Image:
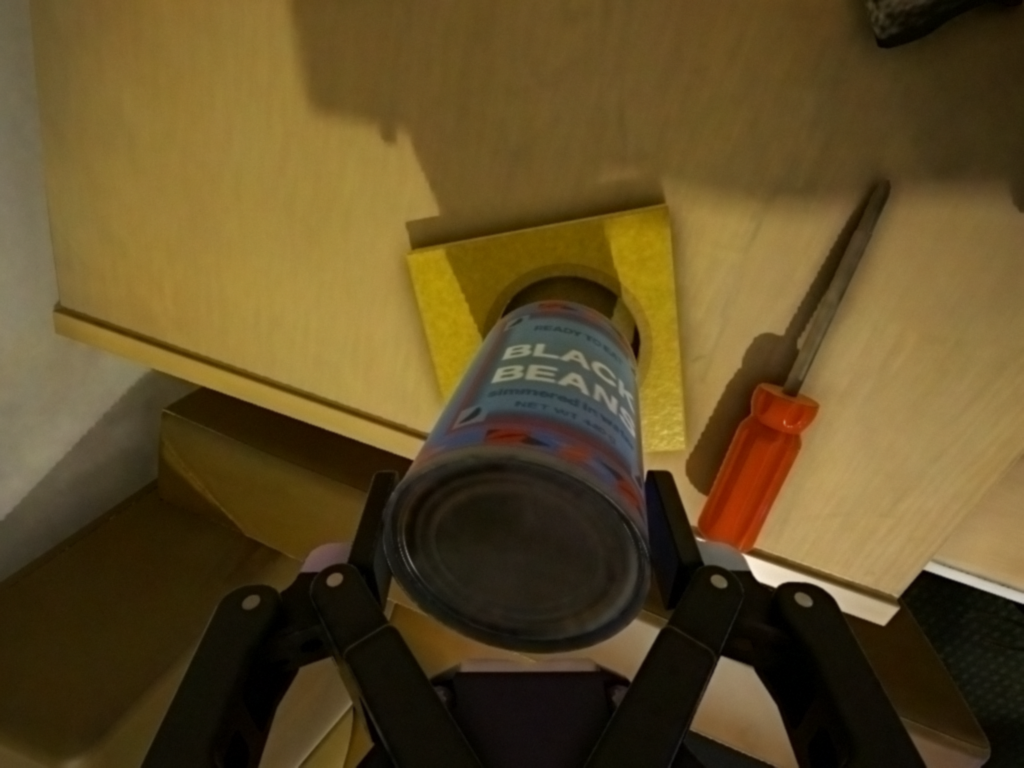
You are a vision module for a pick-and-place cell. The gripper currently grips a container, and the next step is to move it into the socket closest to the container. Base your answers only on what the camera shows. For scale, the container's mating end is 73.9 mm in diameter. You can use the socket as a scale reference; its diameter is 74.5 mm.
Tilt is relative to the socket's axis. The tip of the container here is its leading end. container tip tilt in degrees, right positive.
-2
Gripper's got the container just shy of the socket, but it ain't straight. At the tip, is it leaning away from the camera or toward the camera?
Toward
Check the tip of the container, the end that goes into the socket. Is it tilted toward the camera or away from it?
Toward the camera
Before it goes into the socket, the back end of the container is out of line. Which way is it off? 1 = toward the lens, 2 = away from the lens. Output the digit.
2
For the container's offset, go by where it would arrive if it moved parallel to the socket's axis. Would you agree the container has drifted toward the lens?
No
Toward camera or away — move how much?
4.3 mm toward the camera.
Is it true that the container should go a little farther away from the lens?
No
